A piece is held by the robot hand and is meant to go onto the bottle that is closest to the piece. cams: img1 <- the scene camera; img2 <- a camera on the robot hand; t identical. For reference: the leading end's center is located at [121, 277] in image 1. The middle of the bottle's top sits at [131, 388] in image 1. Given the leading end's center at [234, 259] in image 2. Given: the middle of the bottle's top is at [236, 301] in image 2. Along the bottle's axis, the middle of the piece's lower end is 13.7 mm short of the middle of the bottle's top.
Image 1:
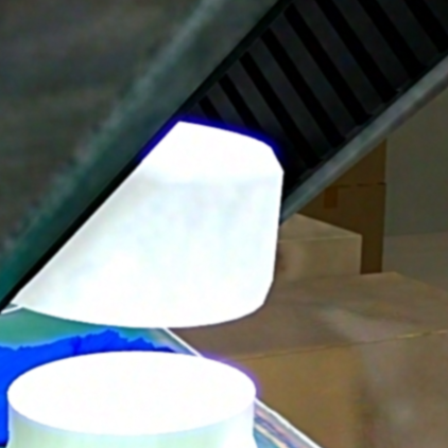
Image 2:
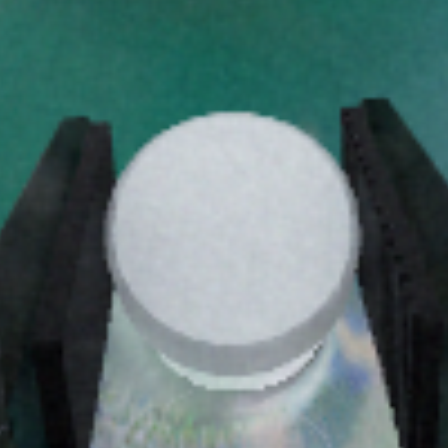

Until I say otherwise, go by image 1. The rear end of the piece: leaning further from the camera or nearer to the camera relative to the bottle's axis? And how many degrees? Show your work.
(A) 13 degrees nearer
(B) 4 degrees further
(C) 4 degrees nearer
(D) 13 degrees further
Leading end at [121, 277]
10 mm back along its center line: [128, 195]
If it were straight, that would be at [119, 194]
The difference has a component of 0.9 px nearer to the camera
At about 1.22 px/mm, that's 0.9 / 1.22 = 0.7 mm
Its rear end leans asin(0.7 / 10) = 4° that way, so its leading end points further from the camera
So: C
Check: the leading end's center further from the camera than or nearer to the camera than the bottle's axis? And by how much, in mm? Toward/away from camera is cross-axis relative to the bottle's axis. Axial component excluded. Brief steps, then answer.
Image 1: leading end at [121, 277], bottle at [131, 388]
Image 2: leading end at [234, 259], bottle at [236, 301]
Let g be the gap along the axis, d the offset away from image 1's camera, and s the offset to the right in image 1
s ≈ -1.1 mm
In image 1 it looks 13.4 mm out along the axis: 0.94 g + 0.33 d = 13.4
In image 2 it looks 0.2 mm across the axis (right is positive): 0.76 d + 0.65 s = 0.2
Solving: g = 13.8 mm, d = 1.2 mm
So: 1.2 mm further
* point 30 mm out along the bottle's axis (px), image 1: [128, 141]
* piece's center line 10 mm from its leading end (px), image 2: [233, 241]
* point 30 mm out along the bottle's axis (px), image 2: [229, 226]
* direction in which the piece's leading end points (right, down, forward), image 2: [0.06, 0.40, 0.91]
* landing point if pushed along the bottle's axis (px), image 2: [237, 291]
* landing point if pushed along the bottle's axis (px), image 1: [122, 385]
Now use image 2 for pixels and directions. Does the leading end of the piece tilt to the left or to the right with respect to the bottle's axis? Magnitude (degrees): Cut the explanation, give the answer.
1 degree left
